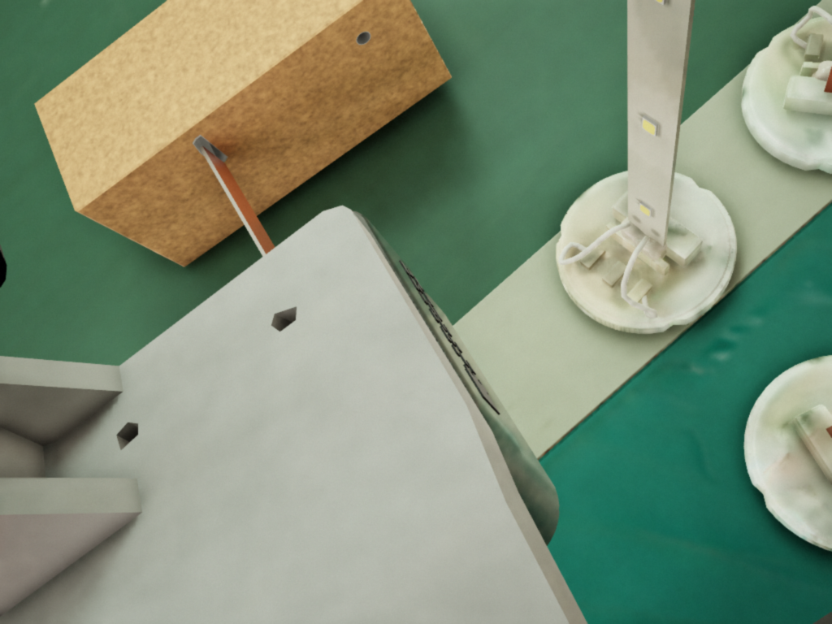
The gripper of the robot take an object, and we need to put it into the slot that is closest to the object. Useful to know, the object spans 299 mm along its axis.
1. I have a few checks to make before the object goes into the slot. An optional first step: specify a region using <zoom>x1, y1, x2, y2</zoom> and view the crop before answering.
<zoom>140, 80, 320, 260</zoom>
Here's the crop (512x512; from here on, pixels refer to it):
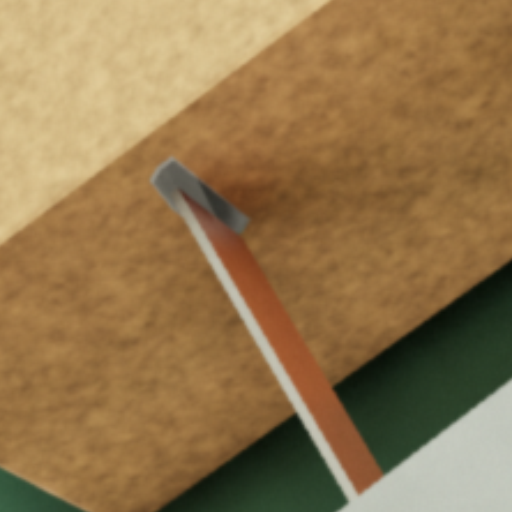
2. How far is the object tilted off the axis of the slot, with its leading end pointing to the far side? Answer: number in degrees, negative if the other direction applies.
-0.2
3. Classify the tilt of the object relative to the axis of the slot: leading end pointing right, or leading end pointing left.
Left
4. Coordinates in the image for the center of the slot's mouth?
[197, 203]
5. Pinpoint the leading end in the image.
[206, 215]
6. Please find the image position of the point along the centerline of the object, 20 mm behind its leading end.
[298, 381]
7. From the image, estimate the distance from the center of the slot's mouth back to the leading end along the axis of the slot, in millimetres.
1.0 mm
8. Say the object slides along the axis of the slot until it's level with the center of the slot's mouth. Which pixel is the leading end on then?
[202, 206]
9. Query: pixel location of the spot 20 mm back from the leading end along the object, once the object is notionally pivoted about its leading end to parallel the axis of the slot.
[289, 385]
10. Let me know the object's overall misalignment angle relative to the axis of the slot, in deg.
2.3°
